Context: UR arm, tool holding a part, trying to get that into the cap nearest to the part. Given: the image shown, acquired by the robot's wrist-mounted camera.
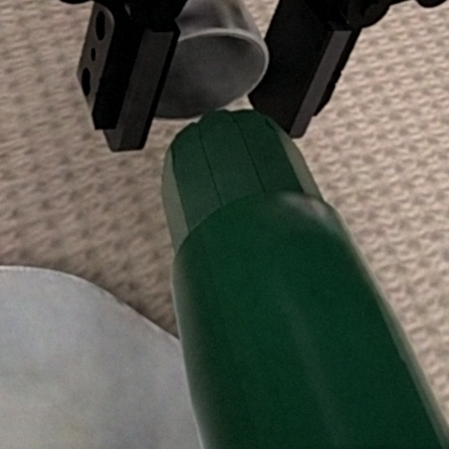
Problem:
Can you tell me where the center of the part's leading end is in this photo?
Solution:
[225, 158]
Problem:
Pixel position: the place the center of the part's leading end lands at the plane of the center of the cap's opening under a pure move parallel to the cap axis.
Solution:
[195, 73]
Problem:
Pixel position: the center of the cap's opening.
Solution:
[197, 78]
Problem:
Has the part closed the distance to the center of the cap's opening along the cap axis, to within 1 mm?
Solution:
no
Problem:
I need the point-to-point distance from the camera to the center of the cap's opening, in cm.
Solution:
21.2 cm
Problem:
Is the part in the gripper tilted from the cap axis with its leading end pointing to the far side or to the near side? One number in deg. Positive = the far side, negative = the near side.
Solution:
+21
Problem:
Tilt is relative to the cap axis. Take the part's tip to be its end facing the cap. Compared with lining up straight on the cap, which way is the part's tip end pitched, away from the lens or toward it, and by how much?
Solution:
Away from the lens, 21°
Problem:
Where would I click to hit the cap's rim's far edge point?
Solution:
[209, 112]
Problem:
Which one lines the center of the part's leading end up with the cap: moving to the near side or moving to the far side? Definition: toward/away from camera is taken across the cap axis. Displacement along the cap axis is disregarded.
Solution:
far side
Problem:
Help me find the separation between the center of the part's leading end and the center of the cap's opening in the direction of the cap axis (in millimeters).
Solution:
24.9 mm
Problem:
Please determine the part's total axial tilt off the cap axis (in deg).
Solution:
21°
